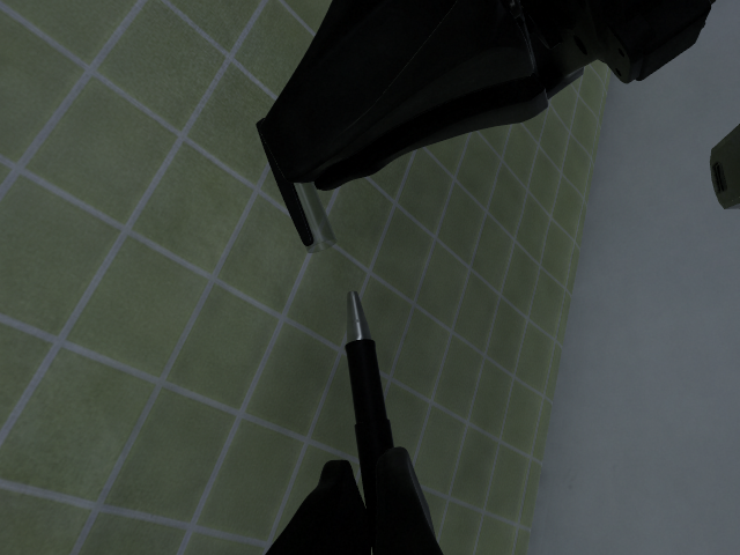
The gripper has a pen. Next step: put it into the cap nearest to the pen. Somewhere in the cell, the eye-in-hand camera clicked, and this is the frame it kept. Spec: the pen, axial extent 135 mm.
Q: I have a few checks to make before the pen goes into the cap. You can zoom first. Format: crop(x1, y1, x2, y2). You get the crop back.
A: crop(240, 180, 480, 420)
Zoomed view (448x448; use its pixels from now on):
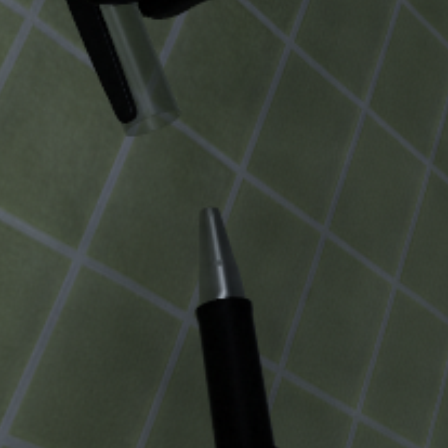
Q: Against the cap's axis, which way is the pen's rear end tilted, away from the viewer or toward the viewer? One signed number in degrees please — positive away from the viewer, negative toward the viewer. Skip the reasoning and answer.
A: -14
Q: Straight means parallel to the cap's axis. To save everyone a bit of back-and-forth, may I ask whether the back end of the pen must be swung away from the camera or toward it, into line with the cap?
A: Away
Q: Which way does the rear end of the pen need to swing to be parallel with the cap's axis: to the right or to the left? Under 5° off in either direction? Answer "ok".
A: Right
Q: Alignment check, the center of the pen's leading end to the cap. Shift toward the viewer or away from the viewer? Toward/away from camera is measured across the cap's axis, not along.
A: Away
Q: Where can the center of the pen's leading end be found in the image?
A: [208, 210]
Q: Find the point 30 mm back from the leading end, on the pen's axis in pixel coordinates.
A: [238, 404]
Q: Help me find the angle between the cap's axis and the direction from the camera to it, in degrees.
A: 76°
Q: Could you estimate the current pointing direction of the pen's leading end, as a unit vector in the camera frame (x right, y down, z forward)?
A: [-0.15, -0.91, 0.39]
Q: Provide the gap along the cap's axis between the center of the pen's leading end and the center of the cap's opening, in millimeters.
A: 17.2 mm
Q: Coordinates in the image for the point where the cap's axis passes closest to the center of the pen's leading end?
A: [192, 221]
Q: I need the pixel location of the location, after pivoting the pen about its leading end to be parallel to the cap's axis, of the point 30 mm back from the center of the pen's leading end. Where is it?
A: [283, 395]
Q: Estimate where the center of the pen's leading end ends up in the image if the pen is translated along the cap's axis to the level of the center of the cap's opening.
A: [168, 109]
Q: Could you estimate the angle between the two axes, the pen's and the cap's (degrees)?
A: 19°
